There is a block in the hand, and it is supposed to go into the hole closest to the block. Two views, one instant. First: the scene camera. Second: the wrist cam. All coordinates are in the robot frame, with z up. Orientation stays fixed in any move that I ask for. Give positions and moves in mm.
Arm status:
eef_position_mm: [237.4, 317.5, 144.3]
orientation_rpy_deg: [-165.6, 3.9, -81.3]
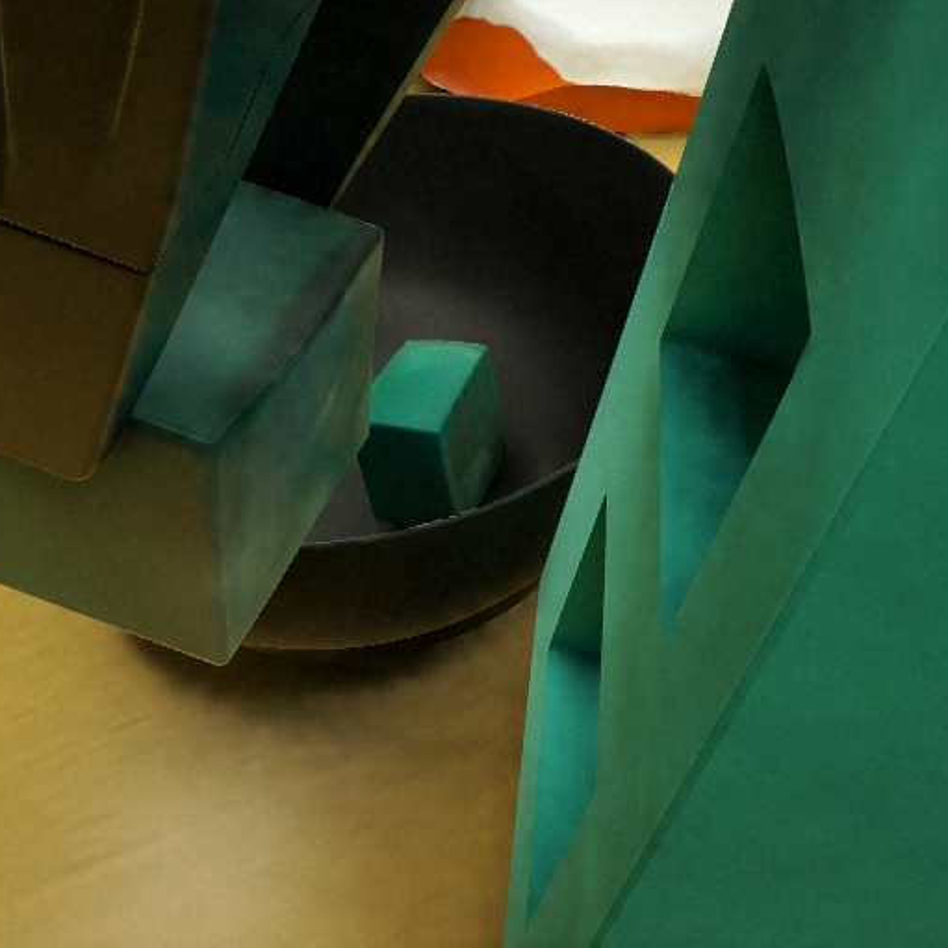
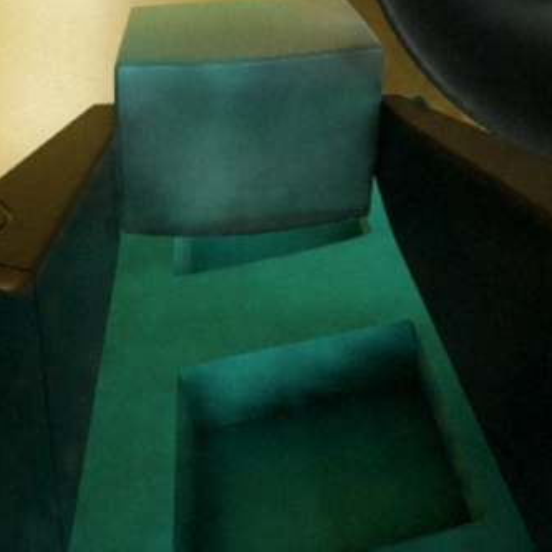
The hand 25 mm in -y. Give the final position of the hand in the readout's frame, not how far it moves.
[237.4, 292.5, 144.3]
